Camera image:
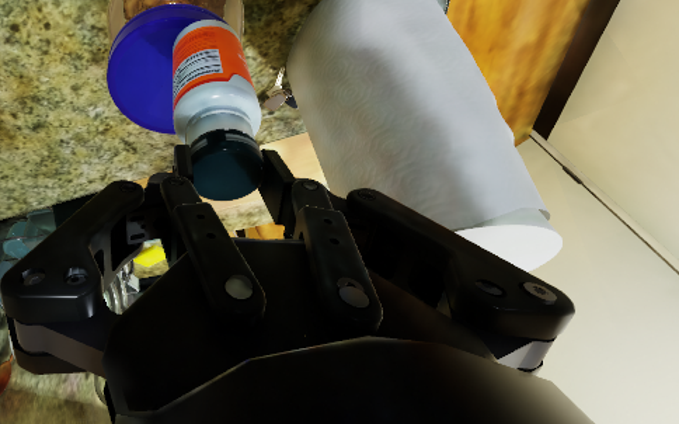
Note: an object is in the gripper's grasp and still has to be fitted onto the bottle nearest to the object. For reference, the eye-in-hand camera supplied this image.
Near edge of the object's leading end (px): x=218, y=129
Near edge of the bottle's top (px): x=218, y=128
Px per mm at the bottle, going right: 1.9
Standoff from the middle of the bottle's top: 2.7 mm
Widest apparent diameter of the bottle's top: 70 px
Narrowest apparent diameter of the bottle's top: 46 px
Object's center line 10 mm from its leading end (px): x=225, y=172
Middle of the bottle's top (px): x=221, y=153
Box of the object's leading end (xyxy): [185, 129, 260, 182]
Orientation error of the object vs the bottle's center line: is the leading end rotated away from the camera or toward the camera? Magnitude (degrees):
Away, 4°
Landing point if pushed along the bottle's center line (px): x=222, y=154
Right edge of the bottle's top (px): x=257, y=148
